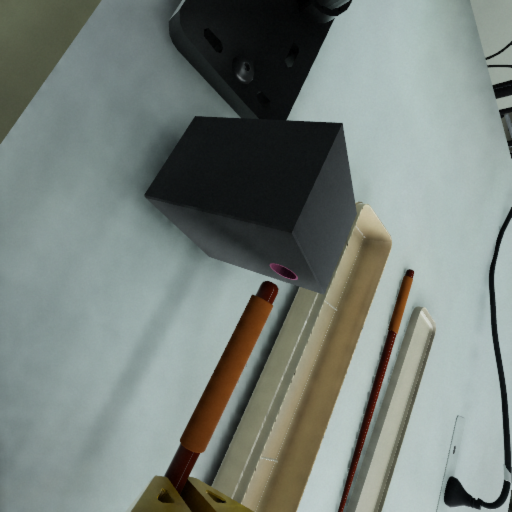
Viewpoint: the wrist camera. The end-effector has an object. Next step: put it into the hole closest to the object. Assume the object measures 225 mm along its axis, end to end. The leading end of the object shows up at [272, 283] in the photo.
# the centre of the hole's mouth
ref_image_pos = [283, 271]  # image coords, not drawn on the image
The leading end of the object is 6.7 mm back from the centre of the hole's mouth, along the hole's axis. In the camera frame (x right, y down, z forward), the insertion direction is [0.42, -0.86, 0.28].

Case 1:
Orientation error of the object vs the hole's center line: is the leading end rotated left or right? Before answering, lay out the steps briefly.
Leading end at [272, 283]
50 mm back along its center line: [206, 414]
If it were straight, that would be at [210, 417]
The difference has a component of 4.2 px left
At about 3.03 px/mm, that's 4.2 / 3.03 = 1.4 mm
Its tail end leans asin(1.4 / 50) = 2° that way, so its leading end points right
So: right

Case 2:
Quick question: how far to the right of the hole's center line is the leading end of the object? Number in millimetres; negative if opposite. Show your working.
Leading end at [272, 283], hole at [283, 271]
Gap along the axis ≈ 6.7 mm
Pushed straight in, it lands at [279, 267]
Its miss has a component of 5.8 px left
Scale that way ≈ 2.61 px/mm
Offset = 5.8 / 2.61 = 2.2 mm
So: -2.2

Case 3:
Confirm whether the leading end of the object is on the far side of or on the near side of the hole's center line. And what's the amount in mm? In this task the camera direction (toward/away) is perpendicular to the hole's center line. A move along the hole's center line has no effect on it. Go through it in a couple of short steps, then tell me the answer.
Leading end at [272, 283], hole at [283, 271]
Gap along the axis ≈ 6.7 mm
Pushed straight in, it lands at [279, 267]
Its miss has a component of 2.0 px to the near side
Scale that way ≈ 0.72 px/mm
Offset = 2.0 / 0.72 = 2.8 mm
So: 2.8 mm to the near side
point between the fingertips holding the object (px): [158, 492]
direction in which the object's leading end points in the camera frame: [0.45, -0.85, 0.27]
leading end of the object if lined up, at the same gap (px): [276, 287]
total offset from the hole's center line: 3.6 mm
